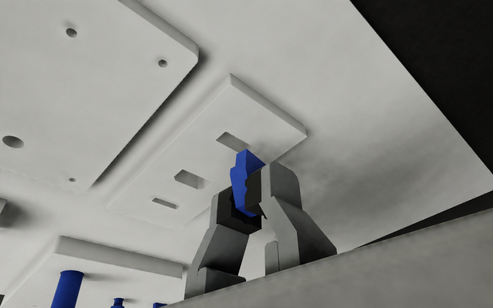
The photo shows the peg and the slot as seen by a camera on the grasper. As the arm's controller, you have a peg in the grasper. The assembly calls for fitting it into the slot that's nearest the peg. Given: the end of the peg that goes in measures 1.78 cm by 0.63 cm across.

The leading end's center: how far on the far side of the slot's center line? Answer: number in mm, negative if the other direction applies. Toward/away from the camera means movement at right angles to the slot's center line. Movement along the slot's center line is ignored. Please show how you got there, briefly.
Leading end at x=253, y=161, slot at x=237, y=145
Gap along the axis ≈ 10.6 mm
Pushed straight in, it lands at x=251, y=144
Its miss has a component of 1.4 px away from the camera
Scale that way ≈ 1.37 px/mm
Offset = 1.4 / 1.37 = 1.0 mm
=> 1.0
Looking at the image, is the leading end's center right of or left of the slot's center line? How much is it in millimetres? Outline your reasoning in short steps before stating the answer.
Leading end at x=253, y=161, slot at x=237, y=145
Gap along the axis ≈ 10.6 mm
Pushed straight in, it lands at x=251, y=144
Its miss has a component of 14.8 px right
Scale that way ≈ 2.03 px/mm
Offset = 14.8 / 2.03 = 7.3 mm
=> 7.3 mm right
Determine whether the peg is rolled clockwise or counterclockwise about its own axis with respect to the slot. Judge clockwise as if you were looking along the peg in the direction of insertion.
clockwise
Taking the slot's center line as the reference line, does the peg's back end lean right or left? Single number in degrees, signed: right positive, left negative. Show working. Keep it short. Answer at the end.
Leading end at x=253, y=161
10 mm back along its center line: x=252, y=178
If it were straight, that would be at x=256, y=178
The difference has a component of 3.2 px left
At about 2.22 px/mm, that's 3.2 / 2.22 = 1.4 mm
Its back end leans asin(1.4 / 10) = 8° that way, so its leading end points right
=> -8
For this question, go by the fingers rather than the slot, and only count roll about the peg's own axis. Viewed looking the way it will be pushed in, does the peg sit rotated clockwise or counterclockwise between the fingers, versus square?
clockwise
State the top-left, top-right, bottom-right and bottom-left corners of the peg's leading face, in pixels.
x=236, y=154, x=246, y=148, x=270, y=168, x=260, y=173
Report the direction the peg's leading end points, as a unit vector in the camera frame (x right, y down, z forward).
[0.06, -0.76, 0.65]
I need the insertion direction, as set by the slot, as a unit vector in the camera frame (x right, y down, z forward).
[-0.08, -0.75, 0.65]
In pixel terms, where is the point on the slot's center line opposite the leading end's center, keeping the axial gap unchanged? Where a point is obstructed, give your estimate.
x=238, y=161
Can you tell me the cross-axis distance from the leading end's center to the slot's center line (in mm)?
7.3
